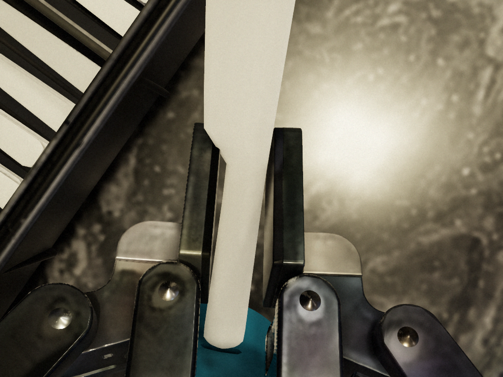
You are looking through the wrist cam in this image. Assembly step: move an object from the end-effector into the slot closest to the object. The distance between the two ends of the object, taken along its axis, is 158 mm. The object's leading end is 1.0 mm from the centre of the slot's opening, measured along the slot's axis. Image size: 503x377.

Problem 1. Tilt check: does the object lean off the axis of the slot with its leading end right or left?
Right

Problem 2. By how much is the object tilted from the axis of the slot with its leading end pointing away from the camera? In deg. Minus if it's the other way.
14

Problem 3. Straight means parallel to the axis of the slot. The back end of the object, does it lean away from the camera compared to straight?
No
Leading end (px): x=222, y=346
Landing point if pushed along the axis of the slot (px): x=222, y=348
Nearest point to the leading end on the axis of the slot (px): x=221, y=346
